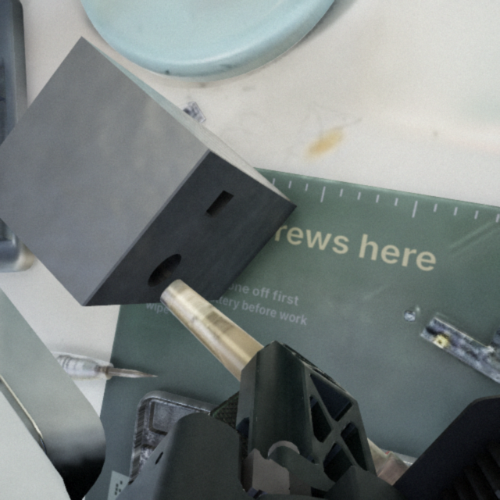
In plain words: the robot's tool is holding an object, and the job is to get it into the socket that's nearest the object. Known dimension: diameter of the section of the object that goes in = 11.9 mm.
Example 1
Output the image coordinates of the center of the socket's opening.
(164, 270)
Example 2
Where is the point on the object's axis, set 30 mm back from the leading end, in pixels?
(242, 355)
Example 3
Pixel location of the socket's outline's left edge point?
(148, 286)
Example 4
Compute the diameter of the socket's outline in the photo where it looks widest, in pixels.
44 px
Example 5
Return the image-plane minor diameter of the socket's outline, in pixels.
15 px
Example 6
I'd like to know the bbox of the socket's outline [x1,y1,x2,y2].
[147, 253, 181, 286]
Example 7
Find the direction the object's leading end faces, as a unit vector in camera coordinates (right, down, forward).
[-0.74, -0.63, 0.23]
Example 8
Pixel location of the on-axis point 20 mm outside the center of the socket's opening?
(207, 313)
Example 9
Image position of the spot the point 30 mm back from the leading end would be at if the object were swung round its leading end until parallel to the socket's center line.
(238, 358)
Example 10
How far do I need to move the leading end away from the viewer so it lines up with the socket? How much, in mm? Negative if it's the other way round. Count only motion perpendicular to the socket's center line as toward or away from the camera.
+4.9
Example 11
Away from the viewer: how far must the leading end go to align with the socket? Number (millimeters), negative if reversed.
+4.9
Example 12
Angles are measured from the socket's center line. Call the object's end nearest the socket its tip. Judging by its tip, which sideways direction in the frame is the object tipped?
Left
